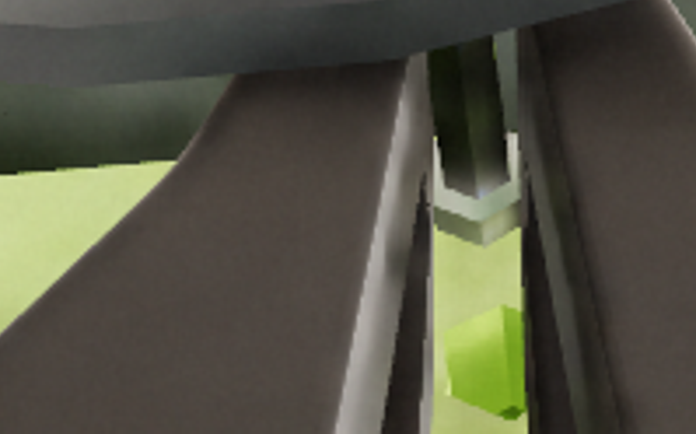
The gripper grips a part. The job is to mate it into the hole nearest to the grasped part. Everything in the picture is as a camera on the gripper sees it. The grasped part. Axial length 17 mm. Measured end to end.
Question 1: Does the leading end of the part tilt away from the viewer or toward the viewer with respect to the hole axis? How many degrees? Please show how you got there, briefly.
Leading end at (481, 205)
10 mm back along its center line: (463, 79)
If it were straight, that would be at (467, 81)
The difference has a component of 2.4 px away from the viewer
At about 15.66 px/mm, that's 2.4 / 15.66 = 0.2 mm
Its back end leans asin(0.2 / 10) = 1° that way, so its leading end points toward the viewer
=> toward, 1 degree

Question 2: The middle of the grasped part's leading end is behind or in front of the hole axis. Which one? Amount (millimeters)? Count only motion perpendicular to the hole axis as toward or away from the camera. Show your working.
Leading end at (481, 205), hole at (506, 361)
Gap along the axis ≈ 9.8 mm
Pushed straight in, it lands at (493, 314)
Its miss has a component of 48.3 px away from the viewer
Scale that way ≈ 15.96 px/mm
Offset = 48.3 / 15.96 = 3.0 mm
=> behind, 3.0 mm

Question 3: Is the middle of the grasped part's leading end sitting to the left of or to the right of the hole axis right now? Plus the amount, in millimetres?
left, 0.4 mm
